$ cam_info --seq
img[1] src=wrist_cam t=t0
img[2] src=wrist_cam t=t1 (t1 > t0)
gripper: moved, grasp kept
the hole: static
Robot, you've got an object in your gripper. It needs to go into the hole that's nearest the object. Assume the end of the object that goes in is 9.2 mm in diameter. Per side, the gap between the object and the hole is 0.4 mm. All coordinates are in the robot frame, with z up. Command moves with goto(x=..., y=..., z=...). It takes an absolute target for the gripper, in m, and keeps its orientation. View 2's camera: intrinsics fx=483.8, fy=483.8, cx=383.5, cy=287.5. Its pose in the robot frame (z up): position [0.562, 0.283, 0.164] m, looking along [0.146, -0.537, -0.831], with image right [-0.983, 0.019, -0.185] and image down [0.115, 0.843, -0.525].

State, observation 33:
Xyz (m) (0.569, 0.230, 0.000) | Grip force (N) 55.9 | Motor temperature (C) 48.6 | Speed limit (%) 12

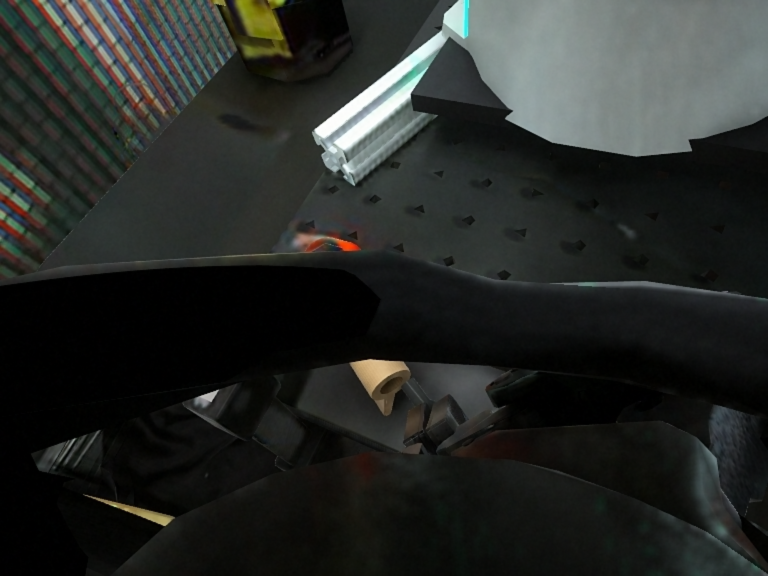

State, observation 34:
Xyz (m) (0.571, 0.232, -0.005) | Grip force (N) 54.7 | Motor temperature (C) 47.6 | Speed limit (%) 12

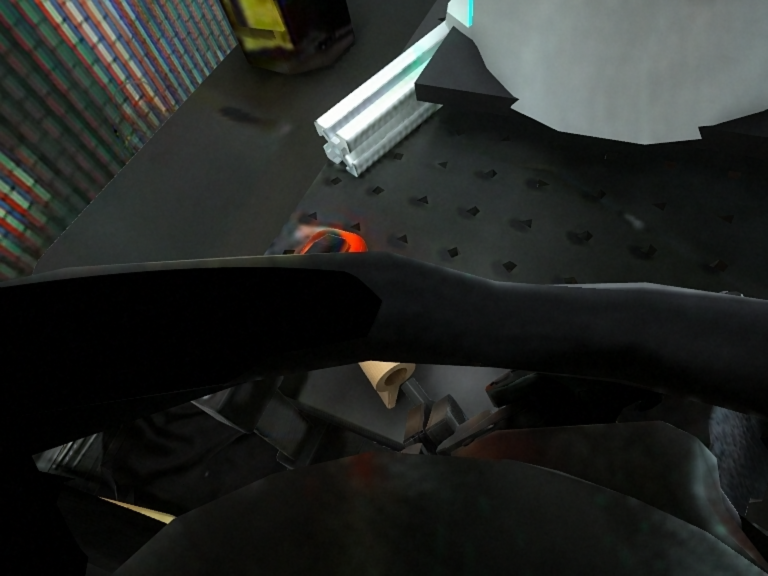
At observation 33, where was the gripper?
(0.569, 0.230, 0.000)

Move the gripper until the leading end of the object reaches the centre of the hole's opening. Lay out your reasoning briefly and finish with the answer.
Now at (0.571, 0.232, -0.005)
Move by (0.004, -0.001, 0.003)
x: 0.571 + 0.004 = 0.575
y: 0.232 - 0.001 = 0.231
z: -0.005 + 0.003 = -0.002
=> goto(x=0.575, y=0.231, z=-0.002)
